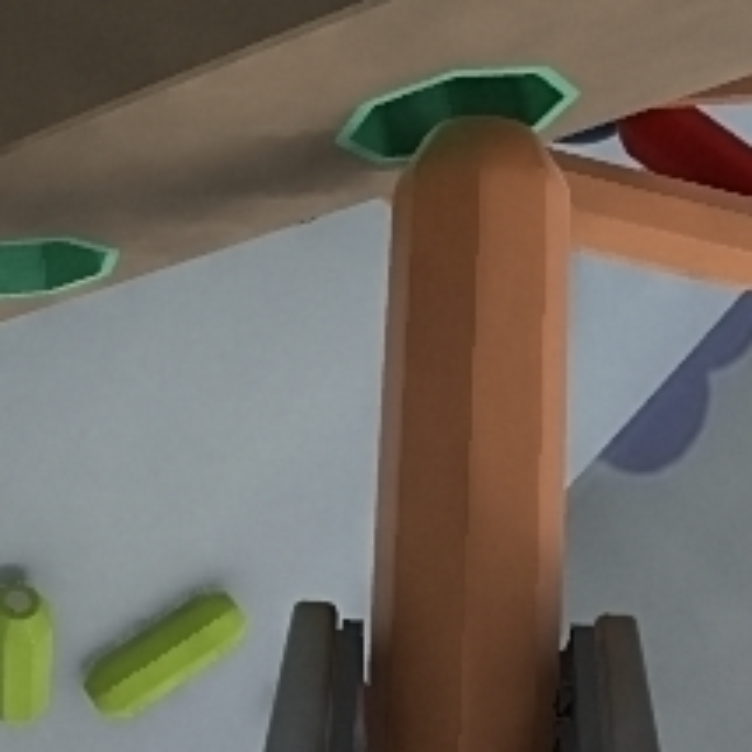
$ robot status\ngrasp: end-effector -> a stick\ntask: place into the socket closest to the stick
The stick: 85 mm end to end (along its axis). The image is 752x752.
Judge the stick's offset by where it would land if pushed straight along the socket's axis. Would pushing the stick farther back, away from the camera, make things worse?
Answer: Yes

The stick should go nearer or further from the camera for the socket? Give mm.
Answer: Nearer, 2.1 mm.

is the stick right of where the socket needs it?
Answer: yes

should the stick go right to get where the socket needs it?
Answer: no

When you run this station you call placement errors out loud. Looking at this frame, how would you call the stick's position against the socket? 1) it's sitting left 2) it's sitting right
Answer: 2

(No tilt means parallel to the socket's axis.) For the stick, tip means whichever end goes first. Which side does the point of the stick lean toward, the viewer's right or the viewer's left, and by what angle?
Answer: The viewer's right, 14°

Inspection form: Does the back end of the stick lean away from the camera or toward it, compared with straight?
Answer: The back end leans 3° toward the camera.

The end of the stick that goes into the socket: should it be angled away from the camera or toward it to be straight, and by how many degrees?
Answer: Toward the camera, 3°
